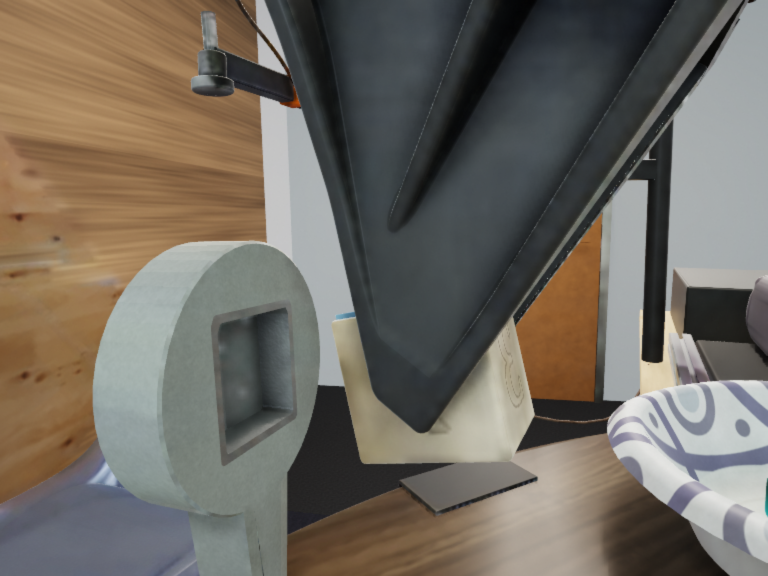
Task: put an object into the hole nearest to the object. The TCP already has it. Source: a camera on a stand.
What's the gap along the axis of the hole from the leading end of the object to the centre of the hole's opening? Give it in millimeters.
33.7 mm
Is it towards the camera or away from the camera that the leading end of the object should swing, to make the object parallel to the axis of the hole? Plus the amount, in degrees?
towards, 7°
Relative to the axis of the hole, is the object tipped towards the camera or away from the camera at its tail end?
towards
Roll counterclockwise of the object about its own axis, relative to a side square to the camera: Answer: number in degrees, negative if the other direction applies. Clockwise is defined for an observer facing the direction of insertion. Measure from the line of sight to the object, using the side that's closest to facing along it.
10
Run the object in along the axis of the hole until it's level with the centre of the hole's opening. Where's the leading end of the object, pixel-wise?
(245, 365)
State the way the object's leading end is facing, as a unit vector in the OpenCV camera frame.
[-0.89, 0.20, 0.41]
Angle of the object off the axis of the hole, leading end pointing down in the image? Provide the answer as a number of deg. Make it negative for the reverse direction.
11
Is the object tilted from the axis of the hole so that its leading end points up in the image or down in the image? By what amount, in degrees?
down, 11°
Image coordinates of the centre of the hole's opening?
(260, 374)
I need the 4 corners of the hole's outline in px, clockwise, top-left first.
(216, 325), (287, 303), (293, 411), (227, 459)
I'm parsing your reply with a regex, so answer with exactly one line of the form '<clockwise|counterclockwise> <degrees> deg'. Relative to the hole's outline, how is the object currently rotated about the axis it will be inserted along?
clockwise 4 deg
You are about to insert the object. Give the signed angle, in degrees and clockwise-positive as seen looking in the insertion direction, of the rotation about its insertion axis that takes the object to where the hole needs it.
-4°
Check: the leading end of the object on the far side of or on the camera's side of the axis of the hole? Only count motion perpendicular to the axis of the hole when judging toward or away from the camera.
camera's side
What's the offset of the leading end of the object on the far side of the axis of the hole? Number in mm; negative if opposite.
-6.6
